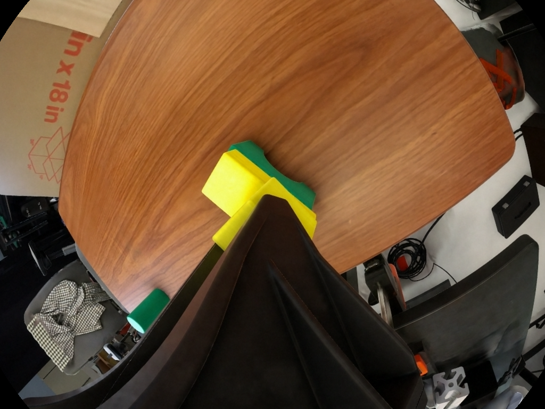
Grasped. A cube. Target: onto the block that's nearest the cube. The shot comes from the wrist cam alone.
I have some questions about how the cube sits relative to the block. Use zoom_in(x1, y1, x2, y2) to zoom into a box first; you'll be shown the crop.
zoom_in(180, 130, 440, 390)
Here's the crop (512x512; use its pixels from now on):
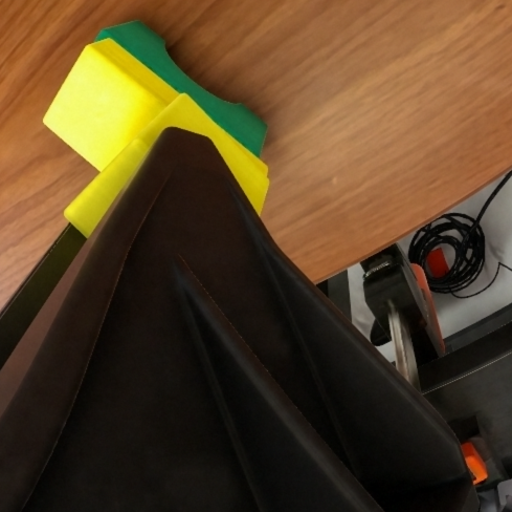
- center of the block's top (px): (145, 154)
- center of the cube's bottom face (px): (190, 168)
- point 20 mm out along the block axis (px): (115, 187)
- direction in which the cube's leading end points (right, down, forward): [0.32, -0.42, 0.85]
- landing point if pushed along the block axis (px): (194, 162)
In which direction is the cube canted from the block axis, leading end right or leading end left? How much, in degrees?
right, 3 deg
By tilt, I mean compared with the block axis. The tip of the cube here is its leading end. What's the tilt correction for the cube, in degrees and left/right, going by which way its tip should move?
3° left
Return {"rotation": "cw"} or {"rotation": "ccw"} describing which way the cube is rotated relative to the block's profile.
{"rotation": "cw"}
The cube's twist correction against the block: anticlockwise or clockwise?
The twist correction is anticlockwise.
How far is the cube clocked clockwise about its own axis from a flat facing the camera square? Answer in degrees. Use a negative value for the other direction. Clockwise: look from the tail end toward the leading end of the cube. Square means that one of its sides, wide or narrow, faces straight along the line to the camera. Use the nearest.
+15
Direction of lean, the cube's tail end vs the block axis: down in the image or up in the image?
down
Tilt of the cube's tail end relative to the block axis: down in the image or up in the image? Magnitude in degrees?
down, 4 deg
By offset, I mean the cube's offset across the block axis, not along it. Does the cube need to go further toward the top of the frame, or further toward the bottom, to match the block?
Further toward the top
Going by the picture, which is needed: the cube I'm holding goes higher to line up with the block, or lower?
higher
